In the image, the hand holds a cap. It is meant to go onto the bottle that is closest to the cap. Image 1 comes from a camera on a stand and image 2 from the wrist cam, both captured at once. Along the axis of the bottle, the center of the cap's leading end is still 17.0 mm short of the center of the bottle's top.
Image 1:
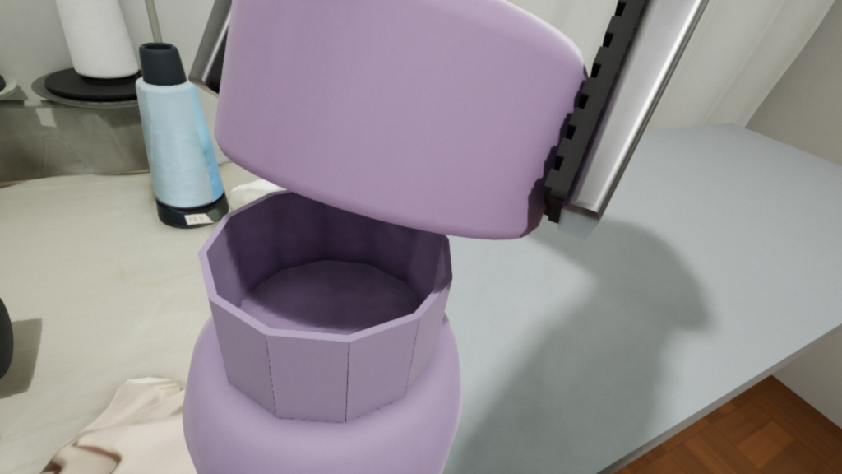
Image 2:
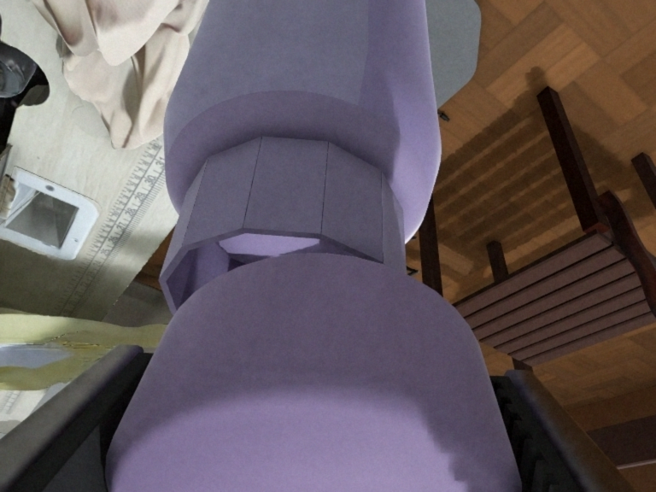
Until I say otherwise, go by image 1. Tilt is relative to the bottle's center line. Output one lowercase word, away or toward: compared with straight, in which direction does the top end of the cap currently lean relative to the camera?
away
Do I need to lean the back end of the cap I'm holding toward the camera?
Yes.
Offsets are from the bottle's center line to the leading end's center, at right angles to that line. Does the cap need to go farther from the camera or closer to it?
Farther from the camera, by 1.9 mm.
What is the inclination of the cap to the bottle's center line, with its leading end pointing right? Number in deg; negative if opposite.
-11
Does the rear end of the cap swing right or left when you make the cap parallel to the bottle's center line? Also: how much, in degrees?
left, 11 deg
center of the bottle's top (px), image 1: [334, 245]
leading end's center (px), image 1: [384, 179]
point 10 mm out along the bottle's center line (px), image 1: [334, 203]
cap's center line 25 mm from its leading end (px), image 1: [424, 32]
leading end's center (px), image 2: [320, 382]
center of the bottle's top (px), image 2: [284, 306]
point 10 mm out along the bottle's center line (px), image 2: [278, 351]
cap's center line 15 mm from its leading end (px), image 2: [314, 457]
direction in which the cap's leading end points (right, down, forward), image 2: [0.05, -0.52, 0.85]
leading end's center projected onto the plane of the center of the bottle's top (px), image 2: [326, 300]
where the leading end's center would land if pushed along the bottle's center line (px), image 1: [378, 253]
